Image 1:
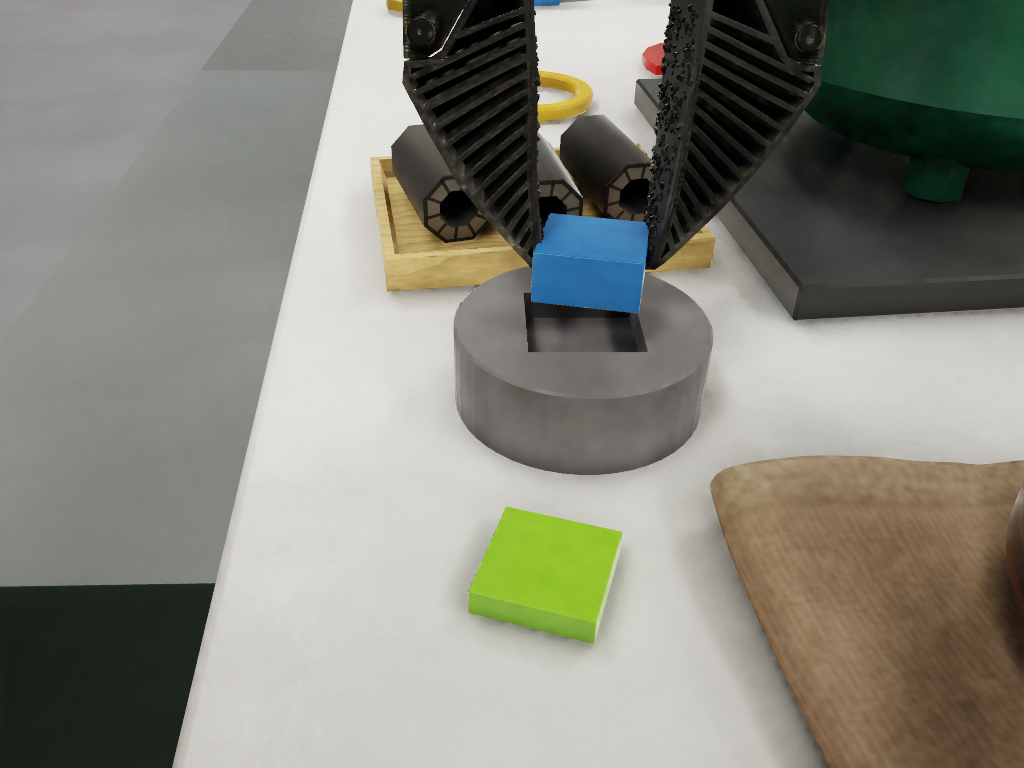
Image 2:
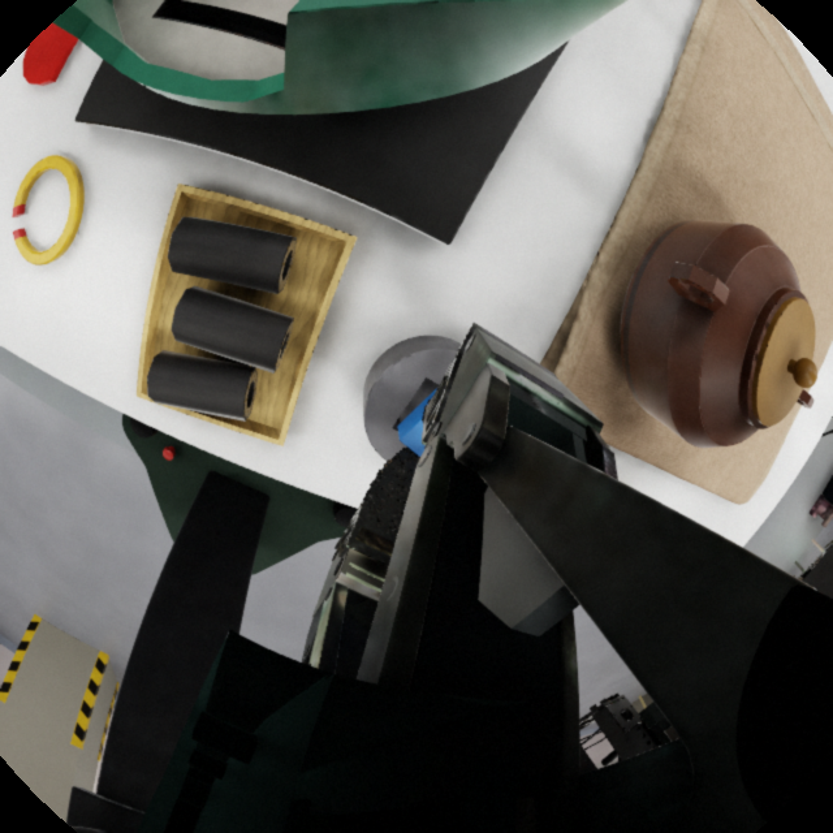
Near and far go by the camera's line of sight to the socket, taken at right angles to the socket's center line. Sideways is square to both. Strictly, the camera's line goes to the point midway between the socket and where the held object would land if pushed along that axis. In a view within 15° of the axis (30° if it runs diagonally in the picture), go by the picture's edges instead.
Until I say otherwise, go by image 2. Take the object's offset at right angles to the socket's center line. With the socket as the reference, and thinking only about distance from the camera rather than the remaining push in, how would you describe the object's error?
Closer to the camera than the target
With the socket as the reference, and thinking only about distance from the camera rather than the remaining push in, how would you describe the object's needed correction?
Further from the camera
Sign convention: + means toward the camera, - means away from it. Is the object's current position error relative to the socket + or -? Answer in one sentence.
The error is +.
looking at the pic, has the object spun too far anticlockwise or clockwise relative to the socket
clockwise
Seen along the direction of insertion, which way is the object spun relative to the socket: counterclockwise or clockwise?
It's spun clockwise.
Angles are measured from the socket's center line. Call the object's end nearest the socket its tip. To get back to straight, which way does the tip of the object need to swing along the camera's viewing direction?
Toward the camera
